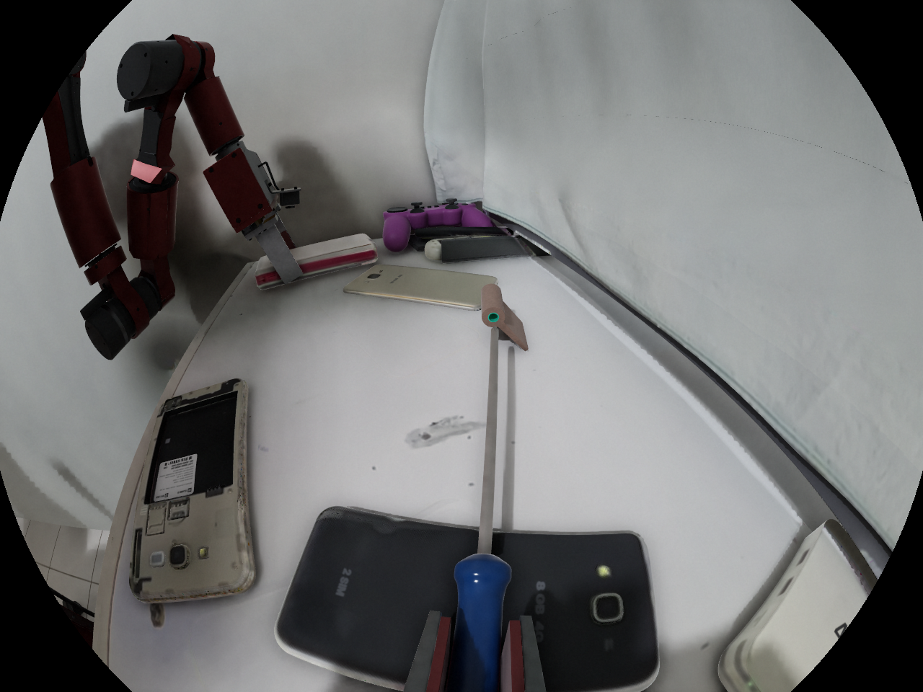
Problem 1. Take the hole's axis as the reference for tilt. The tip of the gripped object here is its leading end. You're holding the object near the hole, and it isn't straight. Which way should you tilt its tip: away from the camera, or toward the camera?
away
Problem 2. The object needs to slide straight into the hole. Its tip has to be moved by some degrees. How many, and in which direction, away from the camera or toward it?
2.9 degrees, away from the camera.
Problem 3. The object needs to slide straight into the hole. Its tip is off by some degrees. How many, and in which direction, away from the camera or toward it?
2.9 degrees, toward the camera.
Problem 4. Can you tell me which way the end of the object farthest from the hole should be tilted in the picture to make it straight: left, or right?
Right
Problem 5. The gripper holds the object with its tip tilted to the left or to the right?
The tip is tilted to the right.
